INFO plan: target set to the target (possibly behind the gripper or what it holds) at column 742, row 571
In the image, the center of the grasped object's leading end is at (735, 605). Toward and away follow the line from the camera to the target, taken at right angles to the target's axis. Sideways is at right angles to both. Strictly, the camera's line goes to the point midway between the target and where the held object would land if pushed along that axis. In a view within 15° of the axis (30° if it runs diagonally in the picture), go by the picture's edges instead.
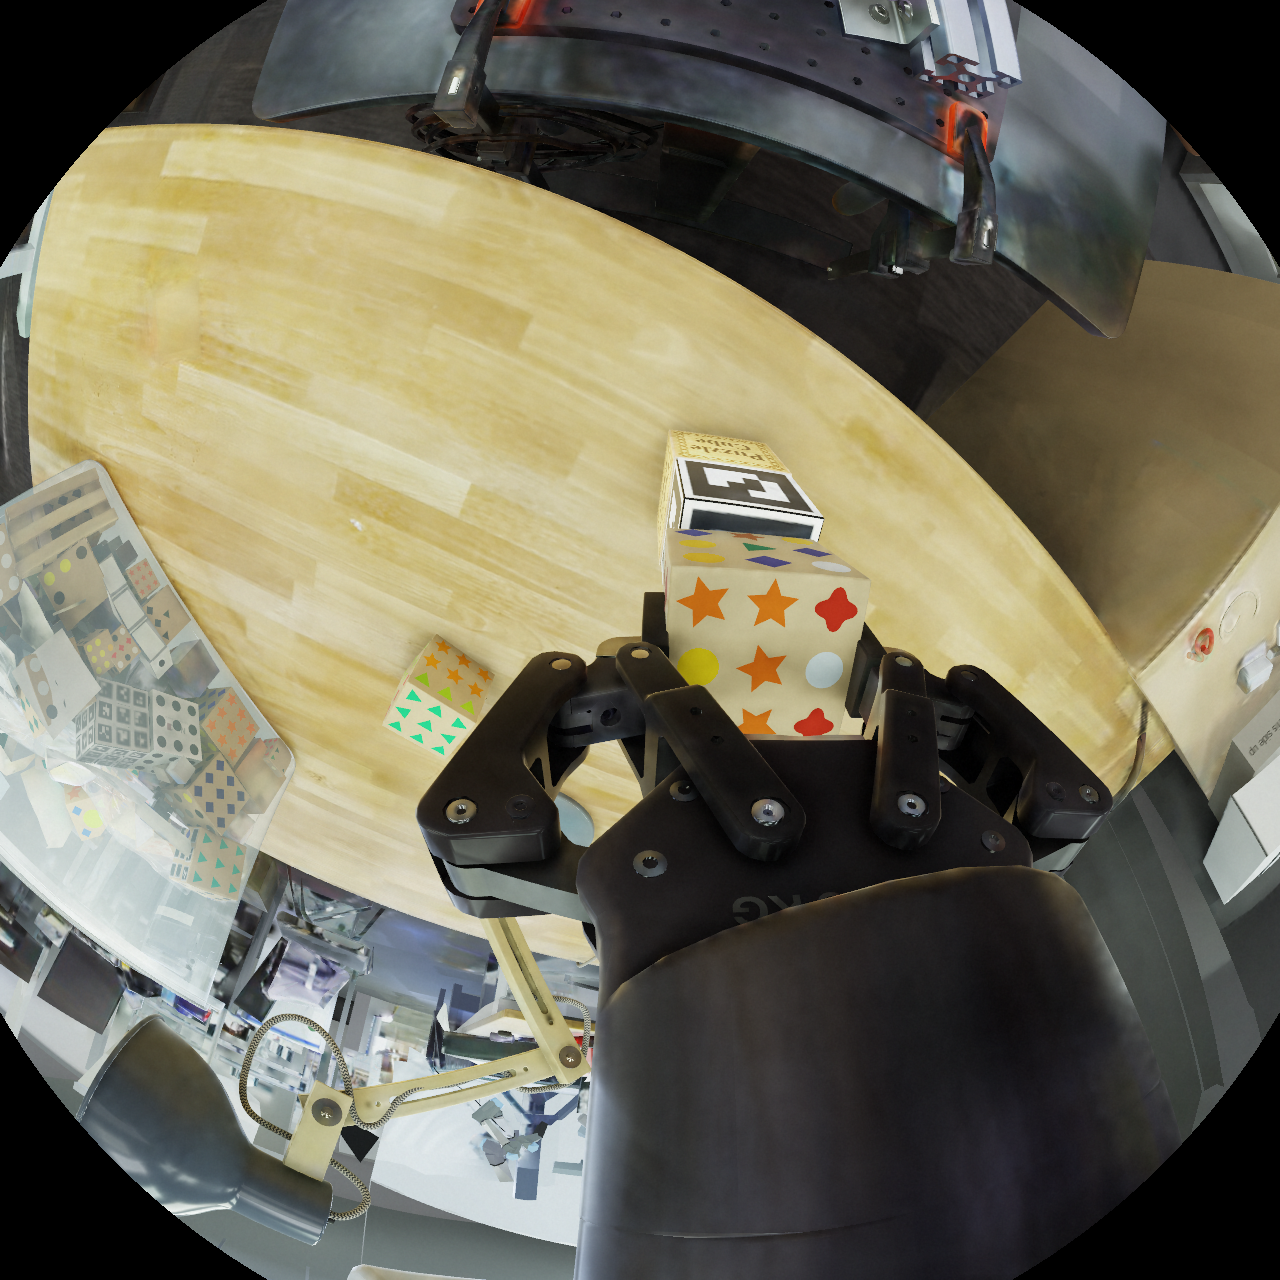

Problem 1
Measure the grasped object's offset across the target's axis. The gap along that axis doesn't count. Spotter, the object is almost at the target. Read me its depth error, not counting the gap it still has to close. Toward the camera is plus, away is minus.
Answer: -6.8 mm
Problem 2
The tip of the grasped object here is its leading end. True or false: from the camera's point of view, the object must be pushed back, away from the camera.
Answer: False
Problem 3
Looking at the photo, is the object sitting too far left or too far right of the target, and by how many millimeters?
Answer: Too far left, 6.6 mm
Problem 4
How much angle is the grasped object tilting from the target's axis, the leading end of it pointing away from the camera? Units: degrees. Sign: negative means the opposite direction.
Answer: 14
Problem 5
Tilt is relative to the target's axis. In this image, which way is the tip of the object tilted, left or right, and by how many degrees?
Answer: Left, 4 degrees
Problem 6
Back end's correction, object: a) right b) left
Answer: b
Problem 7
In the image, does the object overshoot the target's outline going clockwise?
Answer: No.
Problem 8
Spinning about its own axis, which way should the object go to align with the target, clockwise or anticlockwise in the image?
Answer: It should go clockwise.
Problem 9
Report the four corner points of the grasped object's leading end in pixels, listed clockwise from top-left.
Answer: (666, 527), (815, 538), (794, 675), (657, 668)
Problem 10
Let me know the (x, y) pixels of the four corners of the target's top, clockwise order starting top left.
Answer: (683, 497), (825, 517), (790, 635), (664, 623)
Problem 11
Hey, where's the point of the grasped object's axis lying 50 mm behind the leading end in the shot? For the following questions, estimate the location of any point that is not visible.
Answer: (758, 658)
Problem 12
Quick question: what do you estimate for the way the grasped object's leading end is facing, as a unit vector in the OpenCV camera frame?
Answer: [0.03, -0.38, 0.93]
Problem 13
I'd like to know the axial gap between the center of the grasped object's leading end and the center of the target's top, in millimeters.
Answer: 11.2 mm
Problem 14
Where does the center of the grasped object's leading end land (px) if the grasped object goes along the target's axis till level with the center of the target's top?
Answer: (731, 590)
